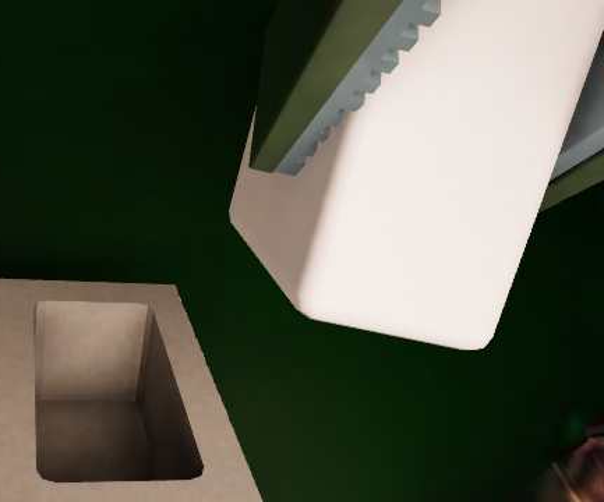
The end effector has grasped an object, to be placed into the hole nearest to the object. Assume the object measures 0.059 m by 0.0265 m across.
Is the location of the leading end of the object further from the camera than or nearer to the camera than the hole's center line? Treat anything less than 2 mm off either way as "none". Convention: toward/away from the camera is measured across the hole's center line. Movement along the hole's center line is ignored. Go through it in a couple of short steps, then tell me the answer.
Leading end at (327, 277), hole at (105, 374)
Gap along the axis ≈ 33.2 mm
Pushed straight in, it lands at (287, 440)
Its miss has a component of 30.7 px nearer to the camera
Scale that way ≈ 3.08 px/mm
Offset = 30.7 / 3.08 = 10.0 mm
Answer: Nearer
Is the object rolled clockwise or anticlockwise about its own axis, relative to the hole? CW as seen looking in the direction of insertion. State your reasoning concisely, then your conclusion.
Across its leading end, its midline runs from (253, 261) to (398, 292)
Matched to the hole, that would run from (256, 264) to (394, 289)
So it's rolled about 8° clockwise
Answer: Clockwise
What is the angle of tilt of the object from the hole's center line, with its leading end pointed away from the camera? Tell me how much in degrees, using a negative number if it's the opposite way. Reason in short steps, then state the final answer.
If it were straight, the object would be seen about 67° from end-on
It's seen about 78° from end-on
Its back end leans 78 - 67 = 11° further from the camera, so its leading end points nearer to the camera
Answer: -11
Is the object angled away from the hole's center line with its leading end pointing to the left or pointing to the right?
Left
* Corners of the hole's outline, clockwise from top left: (33, 300), (151, 303), (208, 479), (36, 483)
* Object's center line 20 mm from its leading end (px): (362, 157)
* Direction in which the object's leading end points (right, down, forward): [-0.23, 0.95, 0.23]
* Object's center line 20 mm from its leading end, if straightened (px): (355, 159)
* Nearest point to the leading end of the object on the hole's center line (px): (122, 220)
